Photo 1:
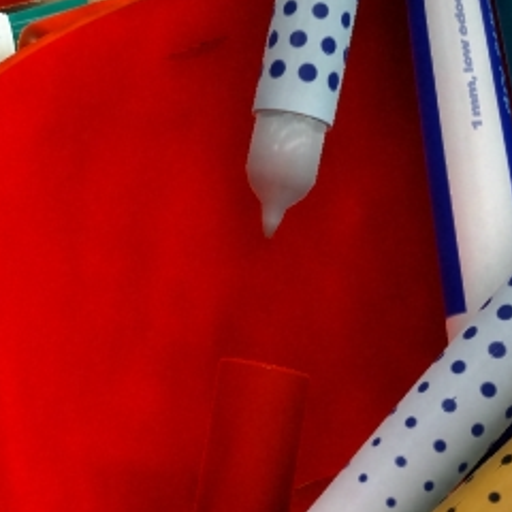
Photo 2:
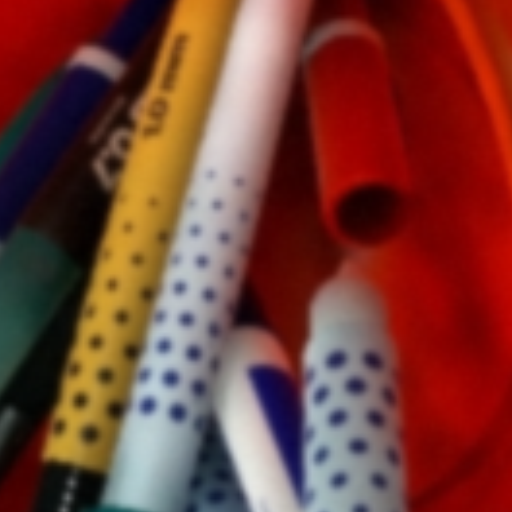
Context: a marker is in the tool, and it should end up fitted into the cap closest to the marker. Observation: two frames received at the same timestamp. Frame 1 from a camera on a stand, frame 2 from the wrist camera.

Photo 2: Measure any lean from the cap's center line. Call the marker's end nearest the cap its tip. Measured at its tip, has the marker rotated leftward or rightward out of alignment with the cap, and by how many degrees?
Rightward, 4.4°

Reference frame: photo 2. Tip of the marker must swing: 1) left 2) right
1

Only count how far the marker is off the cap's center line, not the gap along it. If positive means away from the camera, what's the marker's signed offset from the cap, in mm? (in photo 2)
-6.3 mm

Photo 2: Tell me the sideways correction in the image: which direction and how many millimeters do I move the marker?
Right, 3.7 mm

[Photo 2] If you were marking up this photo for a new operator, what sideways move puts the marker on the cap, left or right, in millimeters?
Right, 3.7 mm
